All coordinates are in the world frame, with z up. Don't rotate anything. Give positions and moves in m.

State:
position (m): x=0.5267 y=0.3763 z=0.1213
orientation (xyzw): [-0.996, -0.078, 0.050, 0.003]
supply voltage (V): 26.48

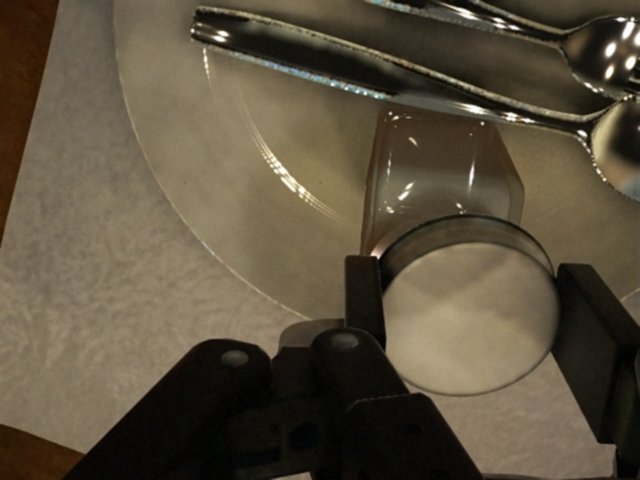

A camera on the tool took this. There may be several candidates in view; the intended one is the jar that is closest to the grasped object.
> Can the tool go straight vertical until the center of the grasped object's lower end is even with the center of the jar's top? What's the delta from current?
x=0.0000 y=0.0000 z=-0.0075

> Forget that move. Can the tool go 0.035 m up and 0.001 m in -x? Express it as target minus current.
x=-0.0010 y=0.0000 z=0.0350
